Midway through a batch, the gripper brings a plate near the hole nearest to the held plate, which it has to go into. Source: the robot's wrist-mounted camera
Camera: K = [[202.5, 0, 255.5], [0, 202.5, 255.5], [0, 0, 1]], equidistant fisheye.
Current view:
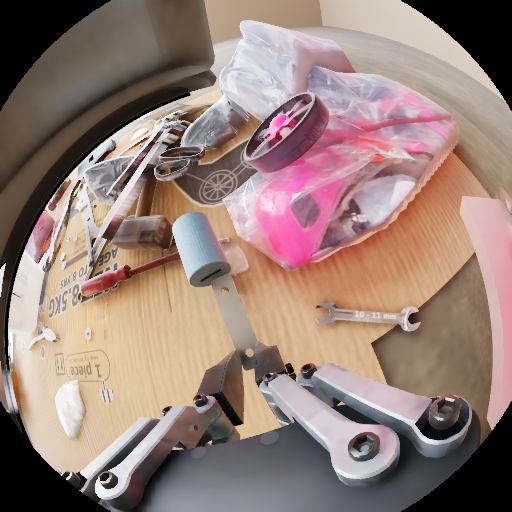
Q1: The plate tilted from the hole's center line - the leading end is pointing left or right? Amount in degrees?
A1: Right, 4°
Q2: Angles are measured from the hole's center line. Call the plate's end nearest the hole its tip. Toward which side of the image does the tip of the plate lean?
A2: Right
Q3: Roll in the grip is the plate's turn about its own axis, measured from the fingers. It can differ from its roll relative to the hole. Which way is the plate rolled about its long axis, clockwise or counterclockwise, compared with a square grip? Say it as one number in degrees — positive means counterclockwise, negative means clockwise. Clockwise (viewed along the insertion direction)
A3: +3
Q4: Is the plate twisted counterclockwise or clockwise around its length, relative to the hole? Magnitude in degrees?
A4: Clockwise, 3°
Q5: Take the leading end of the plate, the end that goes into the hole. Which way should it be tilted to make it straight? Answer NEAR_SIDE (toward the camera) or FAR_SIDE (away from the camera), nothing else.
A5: FAR_SIDE
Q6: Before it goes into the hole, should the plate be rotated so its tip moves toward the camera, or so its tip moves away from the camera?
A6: It should be rotated so its tip moves away from the camera.
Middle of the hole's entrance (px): [210, 275]
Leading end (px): [220, 277]
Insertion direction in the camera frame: [-0.45, -0.78, 0.43]
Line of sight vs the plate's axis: 71°
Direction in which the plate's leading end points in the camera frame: [-0.38, -0.85, 0.36]
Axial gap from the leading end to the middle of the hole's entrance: 0.0035 m
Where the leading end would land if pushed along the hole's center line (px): [218, 273]
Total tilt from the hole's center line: 7°
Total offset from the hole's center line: 0.0061 m
